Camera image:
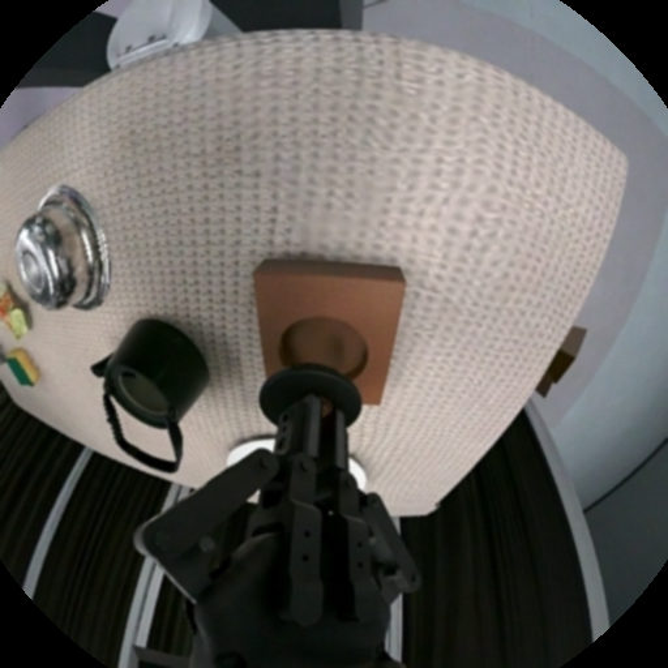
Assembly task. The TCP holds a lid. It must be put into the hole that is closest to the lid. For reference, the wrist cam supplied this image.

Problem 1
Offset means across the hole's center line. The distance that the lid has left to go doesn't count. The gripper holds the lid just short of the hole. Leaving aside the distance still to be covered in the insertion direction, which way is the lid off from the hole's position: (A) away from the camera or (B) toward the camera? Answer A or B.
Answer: A

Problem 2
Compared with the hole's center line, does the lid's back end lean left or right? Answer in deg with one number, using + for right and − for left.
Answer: 3
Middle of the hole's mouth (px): (322, 355)
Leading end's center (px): (311, 392)
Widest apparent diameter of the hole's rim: 91 px
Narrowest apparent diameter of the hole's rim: 70 px
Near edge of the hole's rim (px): (329, 317)
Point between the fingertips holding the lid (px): (315, 420)
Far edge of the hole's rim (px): (317, 386)
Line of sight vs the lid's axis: 47 degrees
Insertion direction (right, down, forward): [0.06, -0.57, 0.82]
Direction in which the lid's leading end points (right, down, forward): [0.00, -0.57, 0.82]
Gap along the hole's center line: 29.0 mm
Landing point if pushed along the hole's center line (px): (316, 361)
